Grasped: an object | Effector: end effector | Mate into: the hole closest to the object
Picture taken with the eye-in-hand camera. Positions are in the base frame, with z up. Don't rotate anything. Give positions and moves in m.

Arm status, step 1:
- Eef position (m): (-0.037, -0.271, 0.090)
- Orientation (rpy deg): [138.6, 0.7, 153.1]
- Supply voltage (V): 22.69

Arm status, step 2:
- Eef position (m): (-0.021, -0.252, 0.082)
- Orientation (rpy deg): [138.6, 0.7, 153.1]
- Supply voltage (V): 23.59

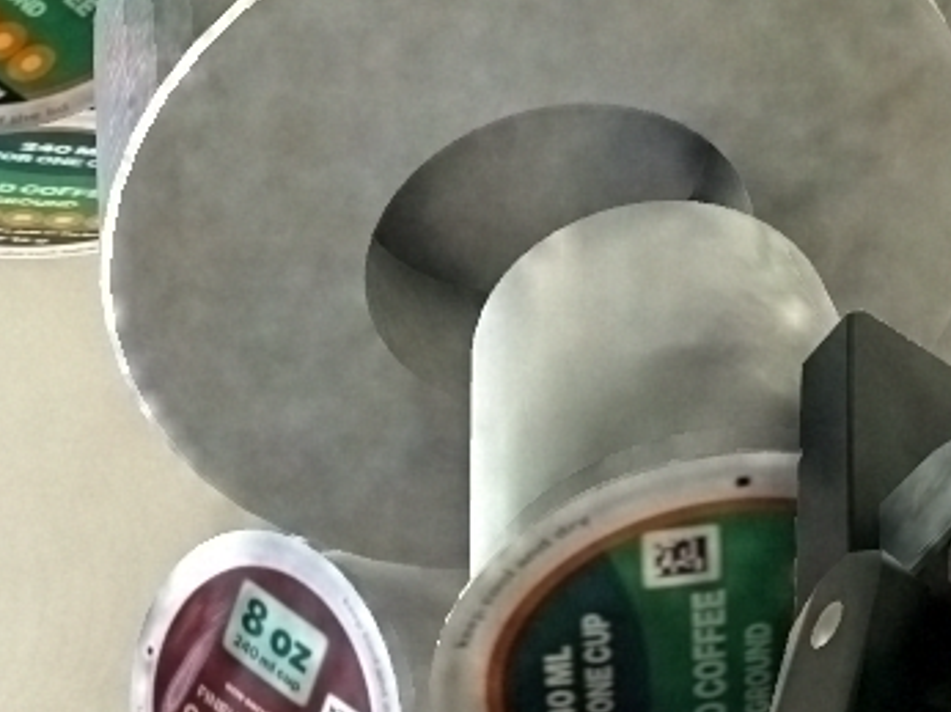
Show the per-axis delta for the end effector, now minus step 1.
(0.016, 0.019, -0.008)
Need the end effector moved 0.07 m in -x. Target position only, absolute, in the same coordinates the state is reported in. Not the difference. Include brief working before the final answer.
Now at (-0.021, -0.252, 0.082)
Move by (-0.070, 0.000, 0.000)
x: -0.021 - 0.070 = -0.091
y: -0.252 + 0.000 = -0.252
z: 0.082 + 0.000 = 0.082
Final answer: (-0.091, -0.252, 0.082)
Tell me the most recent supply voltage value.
23.59 V
